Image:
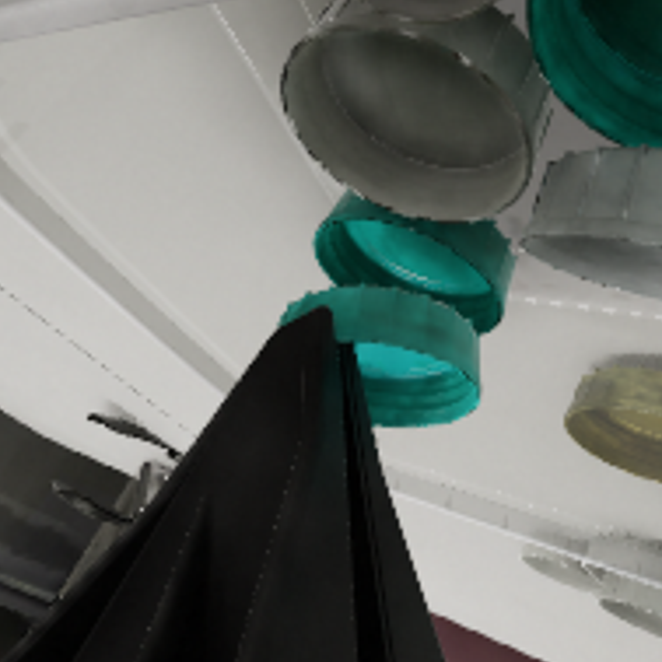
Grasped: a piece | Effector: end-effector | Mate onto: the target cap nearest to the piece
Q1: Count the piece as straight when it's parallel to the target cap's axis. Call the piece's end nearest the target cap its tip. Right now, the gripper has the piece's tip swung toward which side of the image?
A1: Left
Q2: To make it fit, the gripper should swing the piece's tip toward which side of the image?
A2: Right
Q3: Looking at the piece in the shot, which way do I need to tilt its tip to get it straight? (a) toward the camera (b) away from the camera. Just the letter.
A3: a
